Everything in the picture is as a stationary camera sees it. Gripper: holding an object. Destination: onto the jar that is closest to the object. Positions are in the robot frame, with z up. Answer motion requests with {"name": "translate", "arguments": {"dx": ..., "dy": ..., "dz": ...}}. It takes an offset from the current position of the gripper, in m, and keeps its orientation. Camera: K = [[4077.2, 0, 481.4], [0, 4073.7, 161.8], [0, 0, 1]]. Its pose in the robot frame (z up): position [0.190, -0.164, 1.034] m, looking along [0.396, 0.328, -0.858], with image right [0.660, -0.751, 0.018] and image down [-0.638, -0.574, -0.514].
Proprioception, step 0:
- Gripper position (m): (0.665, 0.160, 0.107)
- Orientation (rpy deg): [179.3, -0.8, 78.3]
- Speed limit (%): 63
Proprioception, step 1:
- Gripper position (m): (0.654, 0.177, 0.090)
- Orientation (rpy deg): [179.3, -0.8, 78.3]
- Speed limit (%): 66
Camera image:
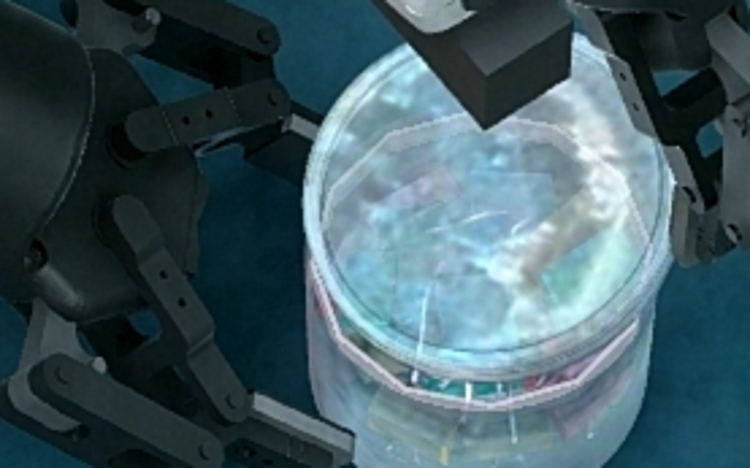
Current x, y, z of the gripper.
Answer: (0.654, 0.177, 0.090)

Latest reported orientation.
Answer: [179.3, -0.8, 78.3]

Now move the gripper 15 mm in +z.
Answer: {"name": "translate", "arguments": {"dx": 0.000, "dy": 0.000, "dz": 0.015}}

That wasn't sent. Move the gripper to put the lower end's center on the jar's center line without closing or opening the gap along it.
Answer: {"name": "translate", "arguments": {"dx": -0.003, "dy": 0.002, "dz": 0.000}}

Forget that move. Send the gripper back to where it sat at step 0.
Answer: {"name": "translate", "arguments": {"dx": 0.011, "dy": -0.017, "dz": 0.017}}
